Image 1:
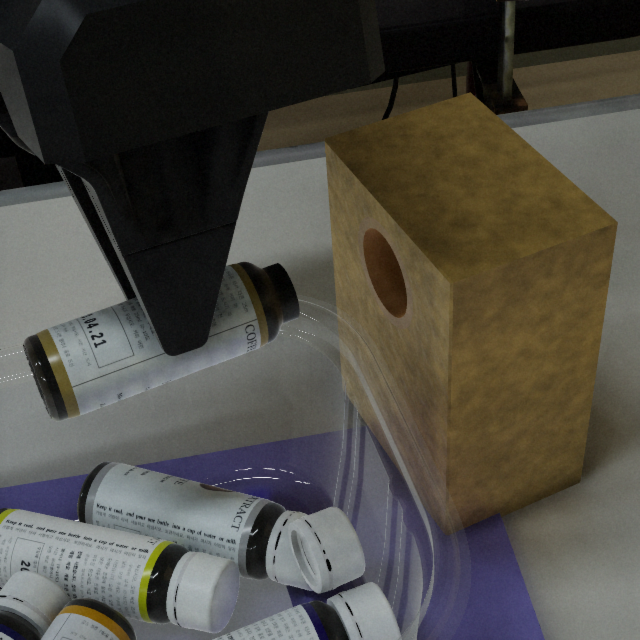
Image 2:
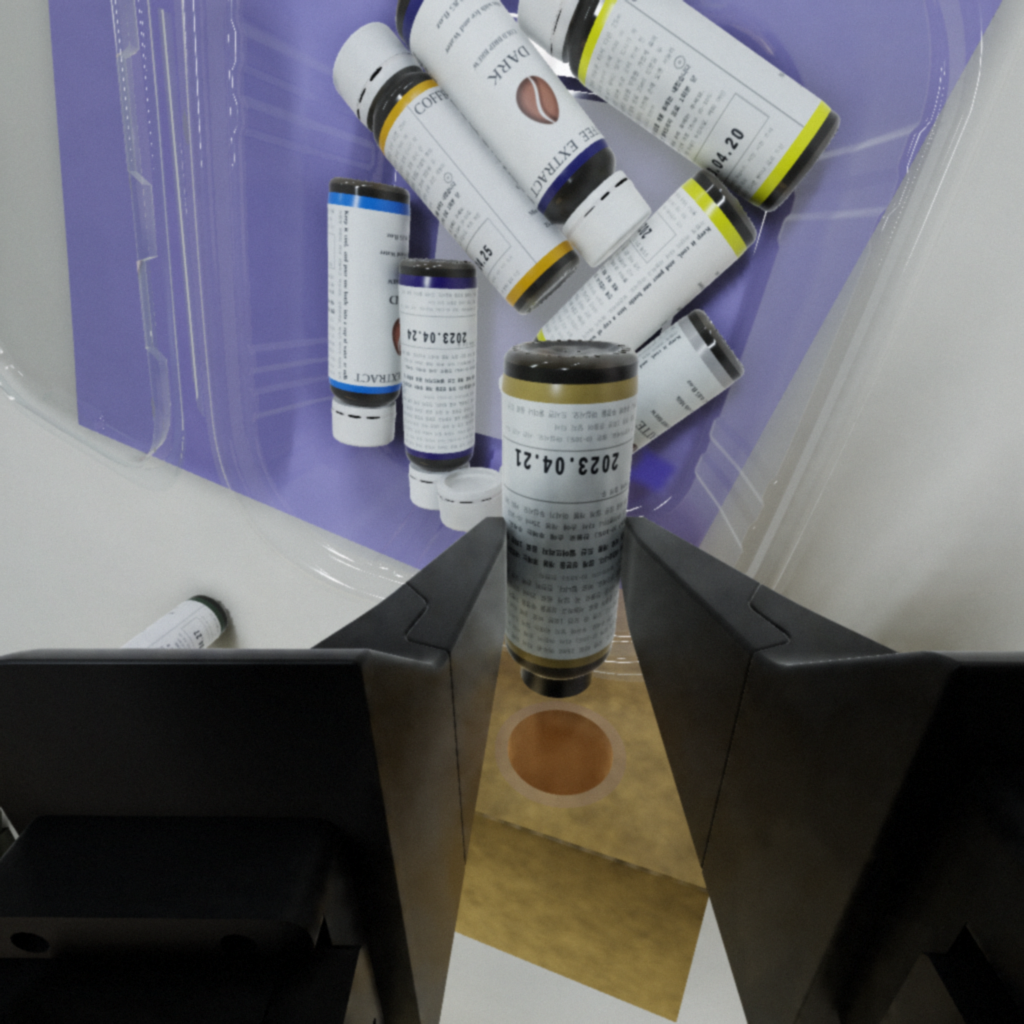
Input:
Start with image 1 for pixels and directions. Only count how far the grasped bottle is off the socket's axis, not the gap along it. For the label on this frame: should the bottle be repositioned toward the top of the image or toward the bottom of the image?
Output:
Bottom

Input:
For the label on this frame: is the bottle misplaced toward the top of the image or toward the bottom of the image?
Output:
Top

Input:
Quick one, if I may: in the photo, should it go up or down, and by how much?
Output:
Down, 4.5 mm

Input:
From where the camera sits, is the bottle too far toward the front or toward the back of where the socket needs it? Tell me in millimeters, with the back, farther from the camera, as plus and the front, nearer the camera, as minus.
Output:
-4.8 mm

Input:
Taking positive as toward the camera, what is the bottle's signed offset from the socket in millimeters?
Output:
+4.8 mm
